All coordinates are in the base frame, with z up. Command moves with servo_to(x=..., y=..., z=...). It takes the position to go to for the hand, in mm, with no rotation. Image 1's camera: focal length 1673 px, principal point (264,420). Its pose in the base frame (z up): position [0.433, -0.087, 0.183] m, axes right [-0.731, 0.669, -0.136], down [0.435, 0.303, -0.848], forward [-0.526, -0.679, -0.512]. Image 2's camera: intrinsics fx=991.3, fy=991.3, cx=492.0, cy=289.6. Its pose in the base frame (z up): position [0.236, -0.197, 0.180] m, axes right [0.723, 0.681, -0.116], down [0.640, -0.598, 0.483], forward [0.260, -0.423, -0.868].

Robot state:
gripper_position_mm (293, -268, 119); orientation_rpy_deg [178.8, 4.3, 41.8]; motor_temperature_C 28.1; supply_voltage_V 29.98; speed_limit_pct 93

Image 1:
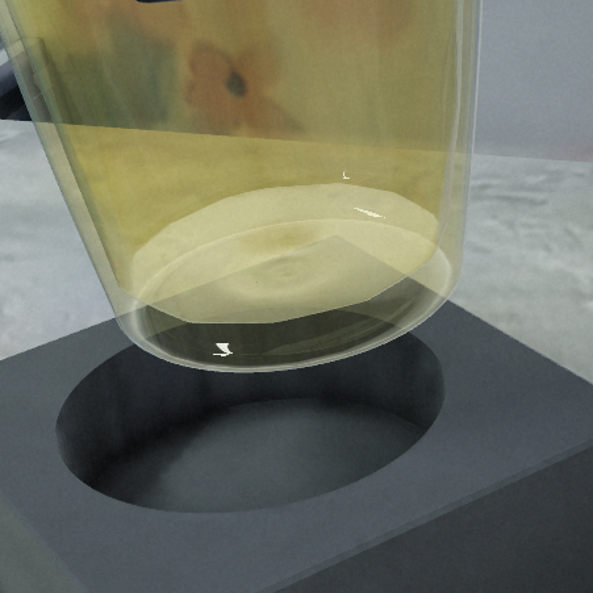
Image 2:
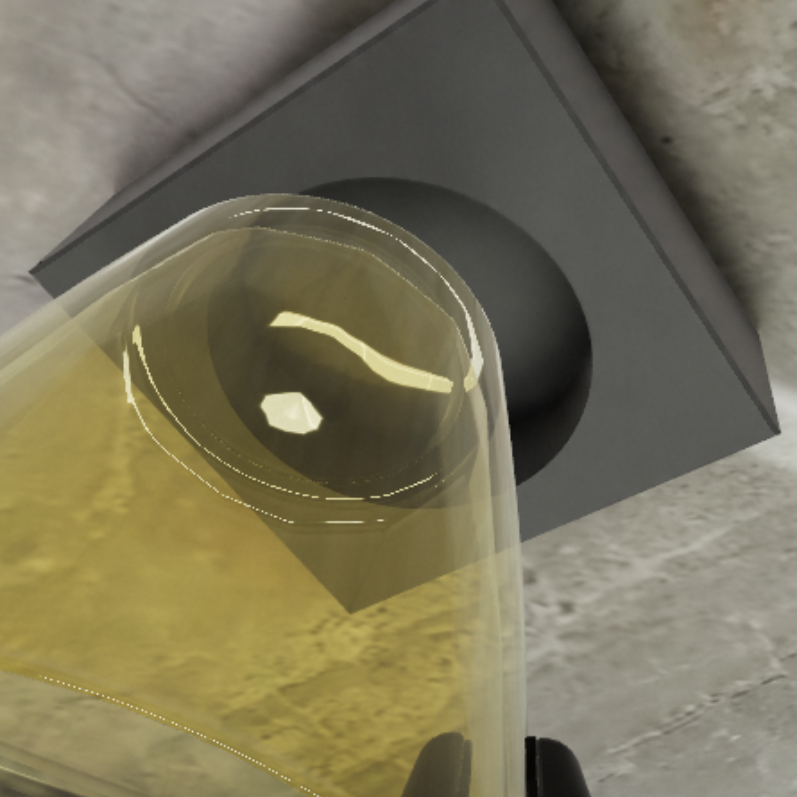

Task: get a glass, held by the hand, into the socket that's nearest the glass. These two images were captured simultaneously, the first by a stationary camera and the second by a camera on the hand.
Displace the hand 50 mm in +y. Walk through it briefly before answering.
Now at (293, -268, 119)
Move by (0, 50, 0)
x: 293 + 0 = 293
y: -268 + 50 = -218
z: 119 + 0 = 119
So: servo_to(x=293, y=-218, z=119)
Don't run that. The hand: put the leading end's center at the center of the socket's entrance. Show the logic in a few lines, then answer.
Now at (293, -268, 119)
Move by (13, 1, -16)
x: 293 + 13 = 306
y: -268 + 1 = -267
z: 119 - 16 = 103
So: servo_to(x=306, y=-267, z=103)
